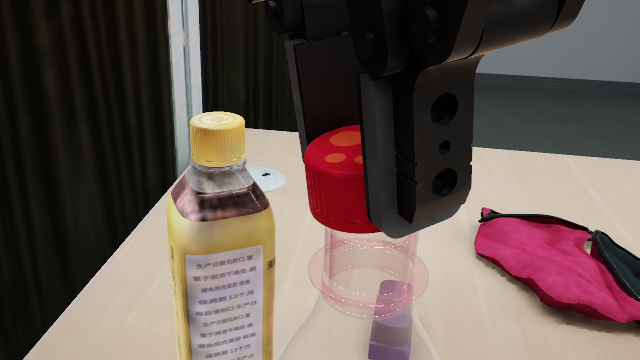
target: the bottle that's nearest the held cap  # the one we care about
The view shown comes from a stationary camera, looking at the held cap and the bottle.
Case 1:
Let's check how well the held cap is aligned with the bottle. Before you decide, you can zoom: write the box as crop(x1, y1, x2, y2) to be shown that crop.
crop(250, 110, 480, 340)
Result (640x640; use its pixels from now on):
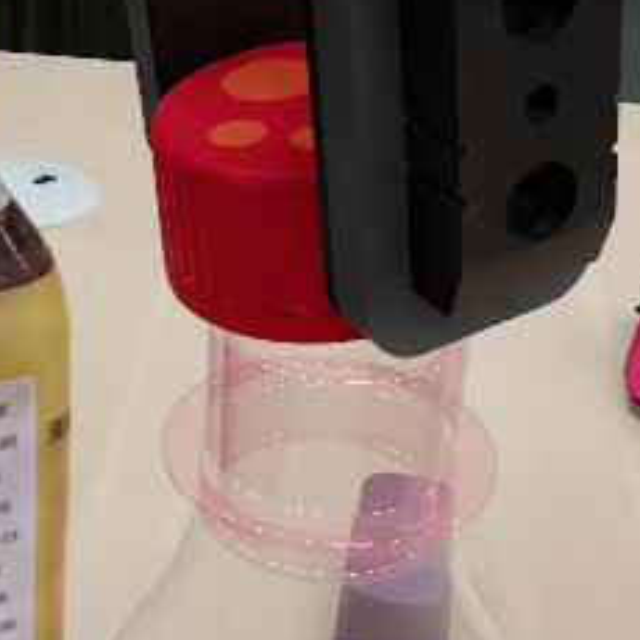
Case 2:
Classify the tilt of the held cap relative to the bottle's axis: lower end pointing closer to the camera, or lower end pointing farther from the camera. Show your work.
If it were straight, the held cap would be seen about 63° from end-on
It's seen about 59° from end-on
Its top leans 63 - 59 = 4° closer to the camera, so its lower end points farther from the camera
Answer: farther
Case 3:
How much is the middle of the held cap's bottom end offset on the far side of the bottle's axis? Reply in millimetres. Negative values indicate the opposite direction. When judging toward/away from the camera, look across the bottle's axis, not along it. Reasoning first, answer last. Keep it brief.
Lower end at (323,254), bottle at (339,312)
Gap along the axis ≈ 6.6 mm
Pushed straight on, it lands at (317,316)
Its miss has a component of 6.1 px closer to the camera
Scale that way ≈ 5.15 px/mm
Offset = 6.1 / 5.15 = 1.2 mm
Answer: -1.2
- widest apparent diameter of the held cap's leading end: 321 px
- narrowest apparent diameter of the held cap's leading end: 166 px
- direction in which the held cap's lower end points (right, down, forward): [0.10, 0.87, 0.48]
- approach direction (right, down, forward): [-0.05, 0.91, 0.42]
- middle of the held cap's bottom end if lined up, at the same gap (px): (345,250)
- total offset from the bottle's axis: 2.3 mm
